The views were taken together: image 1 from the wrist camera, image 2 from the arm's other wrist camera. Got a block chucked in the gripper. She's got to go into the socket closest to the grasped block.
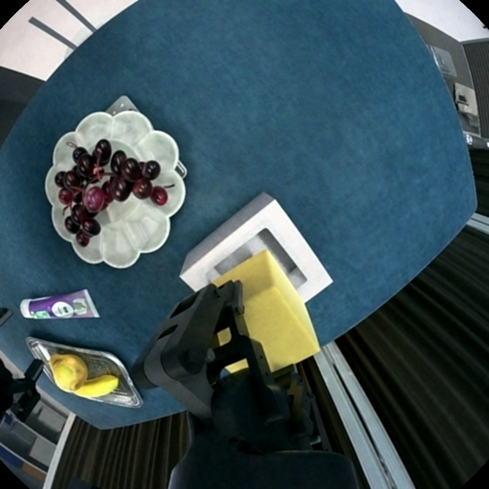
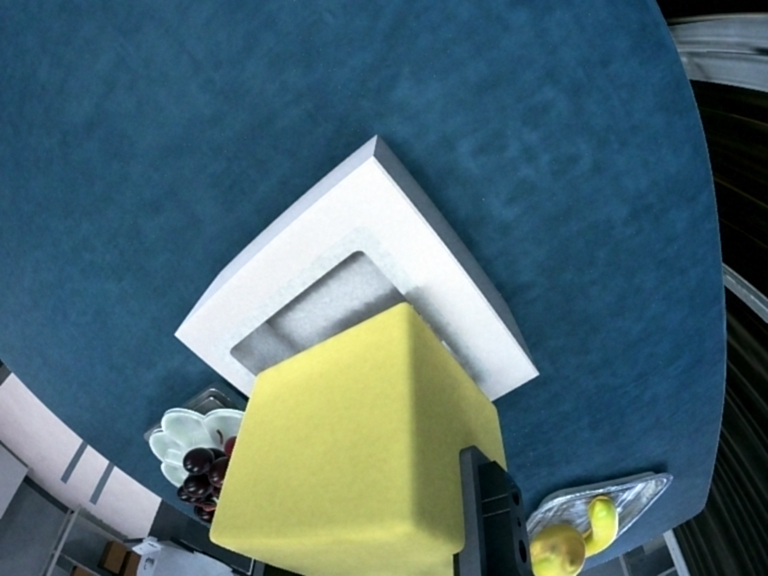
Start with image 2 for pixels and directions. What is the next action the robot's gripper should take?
Tilt the block's rear end 8° nearer to the camera, pivoting on its leading end. Roll it 4° anticlockwise, as seen from its rear end. Shift the block 12.9 mm to the left and 3.4 mm nearer to the camera. Then push it straight in.
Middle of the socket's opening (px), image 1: [258, 278]
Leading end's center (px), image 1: [255, 294]
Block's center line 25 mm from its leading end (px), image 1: [255, 309]
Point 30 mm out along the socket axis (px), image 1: [263, 294]
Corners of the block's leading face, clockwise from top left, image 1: [204, 285], [266, 246], [303, 302], [245, 333]
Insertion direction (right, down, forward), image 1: [-0.09, -0.34, 0.93]
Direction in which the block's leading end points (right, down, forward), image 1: [0.03, -0.31, 0.95]
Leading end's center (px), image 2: [379, 393]
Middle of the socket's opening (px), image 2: [349, 366]
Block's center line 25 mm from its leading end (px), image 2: [375, 448]
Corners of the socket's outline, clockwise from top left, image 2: [225, 352], [360, 247], [475, 376], [343, 443]
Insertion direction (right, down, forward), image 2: [0.01, -0.50, 0.87]
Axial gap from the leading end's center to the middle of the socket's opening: 10.4 mm
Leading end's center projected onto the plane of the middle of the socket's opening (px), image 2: [379, 375]
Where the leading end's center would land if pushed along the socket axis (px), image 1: [253, 289]

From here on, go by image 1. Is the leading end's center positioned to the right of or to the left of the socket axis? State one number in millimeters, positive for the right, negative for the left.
-7.5

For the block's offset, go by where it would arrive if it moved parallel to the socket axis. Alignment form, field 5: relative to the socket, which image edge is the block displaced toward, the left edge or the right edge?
Left edge
